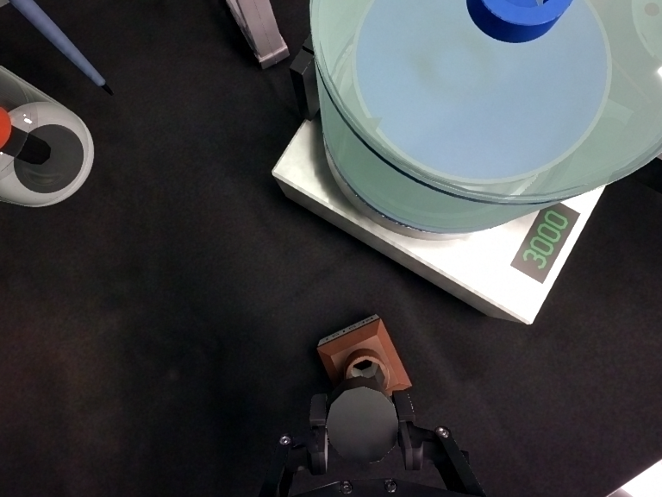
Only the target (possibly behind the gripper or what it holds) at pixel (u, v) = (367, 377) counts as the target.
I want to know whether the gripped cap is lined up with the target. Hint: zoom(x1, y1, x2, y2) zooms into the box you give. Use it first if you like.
zoom(270, 330, 430, 490)
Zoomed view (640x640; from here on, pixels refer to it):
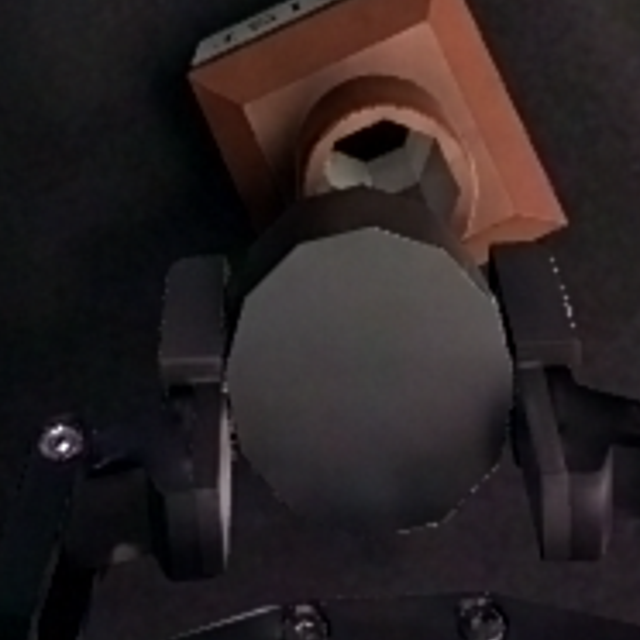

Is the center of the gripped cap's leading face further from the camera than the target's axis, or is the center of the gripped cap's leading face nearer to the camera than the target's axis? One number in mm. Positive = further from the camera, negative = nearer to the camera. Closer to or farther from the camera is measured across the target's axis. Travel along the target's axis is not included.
14

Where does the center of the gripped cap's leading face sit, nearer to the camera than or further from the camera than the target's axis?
further

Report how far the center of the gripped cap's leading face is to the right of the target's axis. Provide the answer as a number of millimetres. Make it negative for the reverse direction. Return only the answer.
-7

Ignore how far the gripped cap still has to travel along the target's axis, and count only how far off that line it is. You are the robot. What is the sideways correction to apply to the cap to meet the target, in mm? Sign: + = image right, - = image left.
+7 mm

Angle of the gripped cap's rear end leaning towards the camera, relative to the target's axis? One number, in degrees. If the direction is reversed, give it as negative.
3

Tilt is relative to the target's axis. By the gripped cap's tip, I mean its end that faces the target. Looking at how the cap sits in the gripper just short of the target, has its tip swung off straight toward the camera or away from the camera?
Its tip has swung 3° away from the camera.
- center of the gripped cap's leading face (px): [360, 318]
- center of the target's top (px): [388, 192]
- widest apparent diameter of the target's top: 181 px
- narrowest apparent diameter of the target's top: 173 px
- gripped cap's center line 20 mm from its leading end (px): [368, 374]
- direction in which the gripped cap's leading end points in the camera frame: [0.04, 0.16, 0.99]
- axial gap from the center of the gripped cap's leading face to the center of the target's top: 6 mm
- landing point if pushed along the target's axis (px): [357, 302]
